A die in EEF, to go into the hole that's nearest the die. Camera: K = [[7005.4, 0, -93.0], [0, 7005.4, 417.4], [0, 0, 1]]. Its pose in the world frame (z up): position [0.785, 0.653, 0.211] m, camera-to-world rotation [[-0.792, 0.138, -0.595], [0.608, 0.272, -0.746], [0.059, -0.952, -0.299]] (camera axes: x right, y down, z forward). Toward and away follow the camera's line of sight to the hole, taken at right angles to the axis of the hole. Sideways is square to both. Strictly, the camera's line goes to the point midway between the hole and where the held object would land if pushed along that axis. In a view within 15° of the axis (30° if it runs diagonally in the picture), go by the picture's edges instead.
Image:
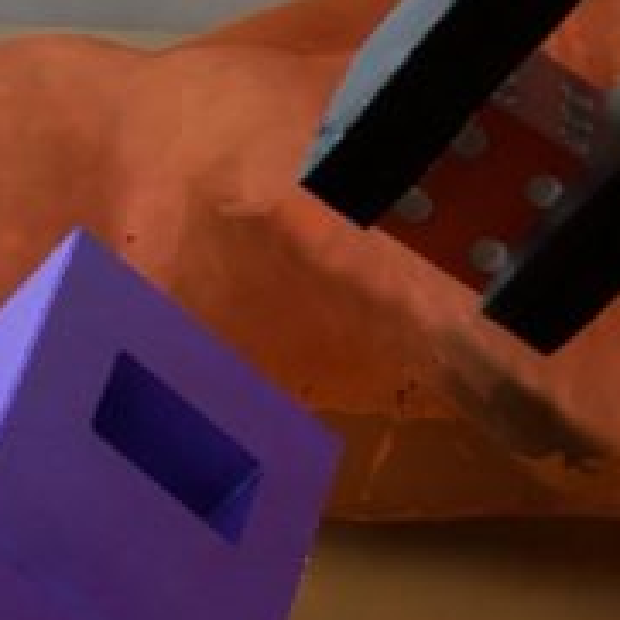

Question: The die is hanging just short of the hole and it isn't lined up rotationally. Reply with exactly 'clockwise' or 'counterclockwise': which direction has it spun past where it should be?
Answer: counterclockwise
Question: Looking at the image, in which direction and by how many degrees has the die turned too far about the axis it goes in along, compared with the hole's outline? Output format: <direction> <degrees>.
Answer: counterclockwise 7
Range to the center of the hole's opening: 56.9 cm
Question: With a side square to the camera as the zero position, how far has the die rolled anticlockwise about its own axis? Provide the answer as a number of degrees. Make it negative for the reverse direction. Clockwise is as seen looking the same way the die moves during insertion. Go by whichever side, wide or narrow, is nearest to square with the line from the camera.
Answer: 16
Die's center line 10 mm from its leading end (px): [505, 132]
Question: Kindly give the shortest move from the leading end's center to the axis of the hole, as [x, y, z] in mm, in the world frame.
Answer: [5.5, 1.7, 1.0]
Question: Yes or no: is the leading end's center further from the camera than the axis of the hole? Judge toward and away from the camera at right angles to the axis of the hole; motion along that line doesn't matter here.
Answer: Yes
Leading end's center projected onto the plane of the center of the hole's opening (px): [215, 443]
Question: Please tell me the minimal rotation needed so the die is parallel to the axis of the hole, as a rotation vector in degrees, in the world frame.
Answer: [-2, -3, 2]
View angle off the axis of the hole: 65 degrees
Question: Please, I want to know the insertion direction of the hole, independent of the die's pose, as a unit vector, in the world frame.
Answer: [0.31, -0.53, -0.79]
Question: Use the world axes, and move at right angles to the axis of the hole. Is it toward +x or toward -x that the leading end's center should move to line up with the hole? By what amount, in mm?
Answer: 5 mm +x
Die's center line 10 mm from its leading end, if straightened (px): [511, 135]
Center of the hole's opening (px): [178, 446]
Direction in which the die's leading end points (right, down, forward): [-0.55, 0.68, 0.48]
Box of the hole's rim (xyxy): [88, 346, 265, 549]
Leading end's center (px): [430, 219]
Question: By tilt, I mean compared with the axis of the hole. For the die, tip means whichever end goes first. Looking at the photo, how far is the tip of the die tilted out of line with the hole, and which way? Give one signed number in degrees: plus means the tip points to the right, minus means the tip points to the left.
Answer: 3°
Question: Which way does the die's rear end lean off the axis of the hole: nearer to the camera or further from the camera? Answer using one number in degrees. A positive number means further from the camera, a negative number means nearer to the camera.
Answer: -2
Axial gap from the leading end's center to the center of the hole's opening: 27 mm
